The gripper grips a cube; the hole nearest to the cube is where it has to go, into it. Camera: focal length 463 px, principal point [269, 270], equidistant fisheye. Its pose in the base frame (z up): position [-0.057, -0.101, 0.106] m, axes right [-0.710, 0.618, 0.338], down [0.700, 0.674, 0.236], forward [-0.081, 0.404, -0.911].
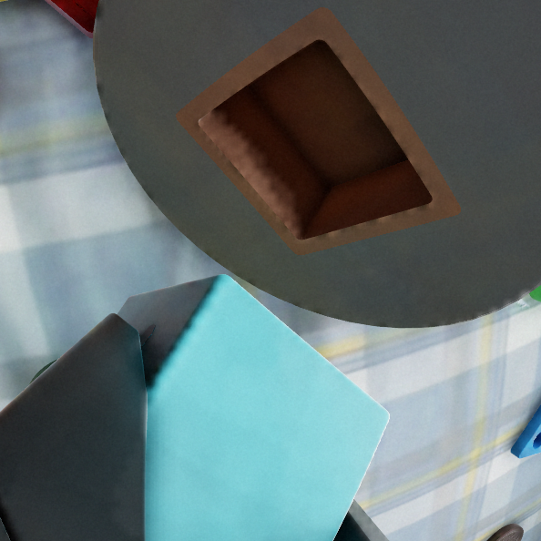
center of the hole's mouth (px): [308, 156]
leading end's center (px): [250, 350]
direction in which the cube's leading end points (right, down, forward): [0.46, -0.77, 0.44]
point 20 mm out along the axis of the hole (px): [256, 235]
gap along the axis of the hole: 34.1 mm
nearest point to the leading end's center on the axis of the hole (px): [207, 310]
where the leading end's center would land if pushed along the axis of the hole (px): [337, 193]
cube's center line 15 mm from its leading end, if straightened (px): [196, 445]
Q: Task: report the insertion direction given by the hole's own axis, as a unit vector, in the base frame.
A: [-0.85, 0.00, -0.52]
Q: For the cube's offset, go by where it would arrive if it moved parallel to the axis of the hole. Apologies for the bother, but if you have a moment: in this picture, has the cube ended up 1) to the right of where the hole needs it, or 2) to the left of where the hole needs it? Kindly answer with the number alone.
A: 1
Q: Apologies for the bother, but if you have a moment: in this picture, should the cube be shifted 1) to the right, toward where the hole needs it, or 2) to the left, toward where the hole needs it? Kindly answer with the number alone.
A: 2
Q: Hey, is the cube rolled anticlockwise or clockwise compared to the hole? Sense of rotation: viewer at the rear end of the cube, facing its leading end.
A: anticlockwise
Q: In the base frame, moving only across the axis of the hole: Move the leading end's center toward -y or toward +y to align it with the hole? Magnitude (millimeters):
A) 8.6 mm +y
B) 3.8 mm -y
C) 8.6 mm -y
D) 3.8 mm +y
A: C
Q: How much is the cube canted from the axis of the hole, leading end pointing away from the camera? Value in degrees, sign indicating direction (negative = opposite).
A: -7
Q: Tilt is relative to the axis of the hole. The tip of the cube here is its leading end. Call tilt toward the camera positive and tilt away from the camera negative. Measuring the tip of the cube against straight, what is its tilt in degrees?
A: +7°
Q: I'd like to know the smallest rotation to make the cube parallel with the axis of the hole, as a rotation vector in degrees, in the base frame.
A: [2, -6, -3]
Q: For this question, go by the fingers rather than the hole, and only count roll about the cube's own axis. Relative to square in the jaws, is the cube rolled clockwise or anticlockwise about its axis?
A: anticlockwise
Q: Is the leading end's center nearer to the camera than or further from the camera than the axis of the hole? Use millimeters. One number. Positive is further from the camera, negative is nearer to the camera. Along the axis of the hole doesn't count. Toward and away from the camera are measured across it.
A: 4.0
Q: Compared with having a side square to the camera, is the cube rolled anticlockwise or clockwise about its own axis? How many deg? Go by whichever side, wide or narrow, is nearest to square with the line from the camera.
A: clockwise, 29°
